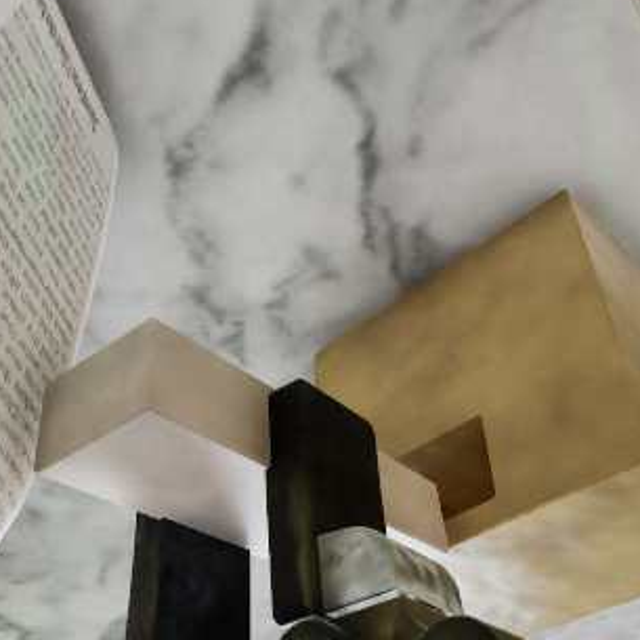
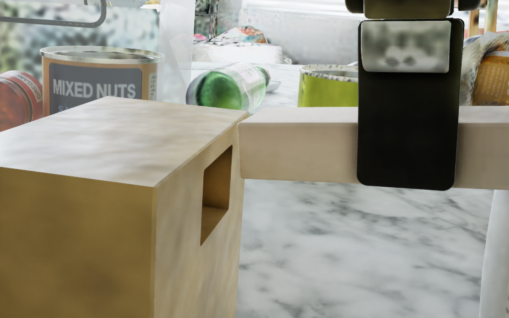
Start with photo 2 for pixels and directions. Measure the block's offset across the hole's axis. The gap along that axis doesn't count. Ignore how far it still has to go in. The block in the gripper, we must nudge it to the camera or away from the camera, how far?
To the camera, 2 mm.

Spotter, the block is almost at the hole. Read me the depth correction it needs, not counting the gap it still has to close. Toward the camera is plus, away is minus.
+2 mm

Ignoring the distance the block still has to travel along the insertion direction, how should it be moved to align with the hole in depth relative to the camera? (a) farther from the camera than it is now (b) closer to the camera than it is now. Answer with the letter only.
b

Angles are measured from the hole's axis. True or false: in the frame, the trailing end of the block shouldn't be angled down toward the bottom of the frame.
False

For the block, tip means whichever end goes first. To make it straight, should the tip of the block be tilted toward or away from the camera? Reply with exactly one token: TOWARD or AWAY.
TOWARD

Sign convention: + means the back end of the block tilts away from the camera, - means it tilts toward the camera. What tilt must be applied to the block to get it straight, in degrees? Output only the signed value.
+8

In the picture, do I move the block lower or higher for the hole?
Move it lower in the picture.

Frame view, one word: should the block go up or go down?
down
